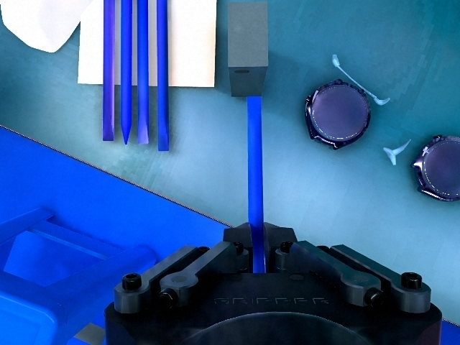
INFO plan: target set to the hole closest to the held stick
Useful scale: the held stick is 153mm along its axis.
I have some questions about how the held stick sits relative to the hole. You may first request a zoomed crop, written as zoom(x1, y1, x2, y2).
zoom(210, 60, 310, 160)
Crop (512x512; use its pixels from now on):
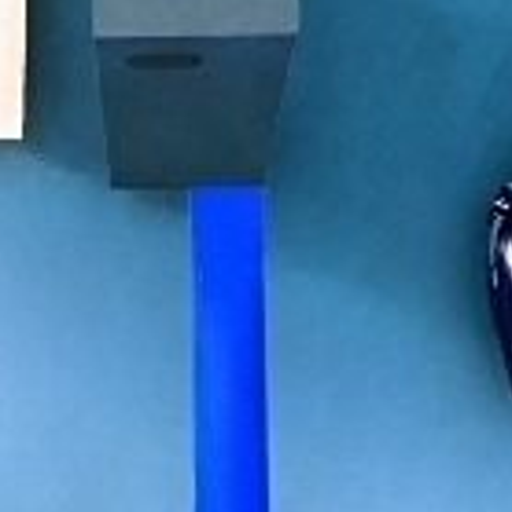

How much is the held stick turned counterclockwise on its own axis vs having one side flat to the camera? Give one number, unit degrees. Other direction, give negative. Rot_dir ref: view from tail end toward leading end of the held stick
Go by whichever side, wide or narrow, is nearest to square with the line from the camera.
0.3

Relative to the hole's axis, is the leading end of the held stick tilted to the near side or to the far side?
Far side

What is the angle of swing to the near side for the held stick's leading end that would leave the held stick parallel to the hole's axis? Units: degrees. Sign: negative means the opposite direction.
13.3

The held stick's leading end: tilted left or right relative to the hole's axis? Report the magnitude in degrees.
0.0°

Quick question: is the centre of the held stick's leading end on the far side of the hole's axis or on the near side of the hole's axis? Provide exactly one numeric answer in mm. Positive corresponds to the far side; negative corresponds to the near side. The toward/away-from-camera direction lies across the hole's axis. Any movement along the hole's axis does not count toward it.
-3.2

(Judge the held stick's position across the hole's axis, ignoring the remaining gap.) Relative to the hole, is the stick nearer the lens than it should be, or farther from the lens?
Nearer
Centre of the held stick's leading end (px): (226, 188)
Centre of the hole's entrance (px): (164, 61)
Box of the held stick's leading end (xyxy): [190, 184, 263, 191]
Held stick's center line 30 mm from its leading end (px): (230, 433)
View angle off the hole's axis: 74.5°

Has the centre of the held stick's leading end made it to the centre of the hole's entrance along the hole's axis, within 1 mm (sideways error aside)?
No
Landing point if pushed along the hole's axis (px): (225, 52)
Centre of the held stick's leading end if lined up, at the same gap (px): (165, 195)
